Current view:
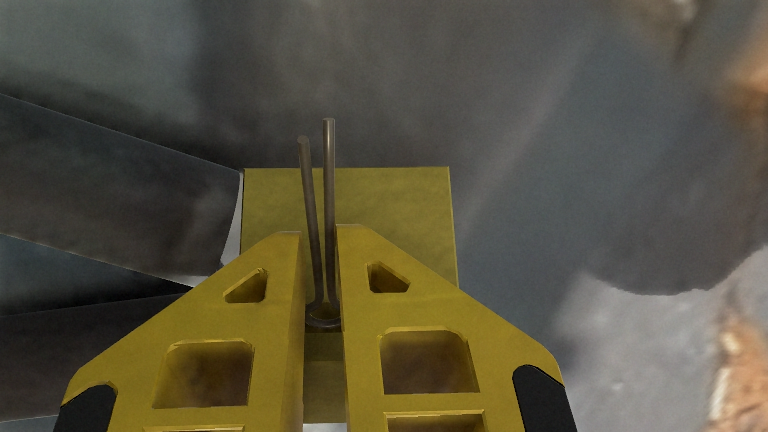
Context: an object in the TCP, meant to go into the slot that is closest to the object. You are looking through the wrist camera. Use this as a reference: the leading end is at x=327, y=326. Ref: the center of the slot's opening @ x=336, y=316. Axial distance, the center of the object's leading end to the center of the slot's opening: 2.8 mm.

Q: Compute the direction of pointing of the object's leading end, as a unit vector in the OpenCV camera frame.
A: [-0.02, 0.60, 0.80]
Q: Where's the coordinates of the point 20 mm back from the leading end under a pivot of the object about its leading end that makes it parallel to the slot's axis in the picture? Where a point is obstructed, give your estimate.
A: x=324, y=274
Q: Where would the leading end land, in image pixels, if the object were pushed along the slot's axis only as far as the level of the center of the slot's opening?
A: x=328, y=332
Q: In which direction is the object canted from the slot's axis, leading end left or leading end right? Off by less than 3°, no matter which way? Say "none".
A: none
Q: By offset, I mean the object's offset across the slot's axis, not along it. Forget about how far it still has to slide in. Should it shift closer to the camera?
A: No
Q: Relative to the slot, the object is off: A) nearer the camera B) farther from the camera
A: A
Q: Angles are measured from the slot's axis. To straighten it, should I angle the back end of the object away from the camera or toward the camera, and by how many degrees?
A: Toward the camera, 8 degrees
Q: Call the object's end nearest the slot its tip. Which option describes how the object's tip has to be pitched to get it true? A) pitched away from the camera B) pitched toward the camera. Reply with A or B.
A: A
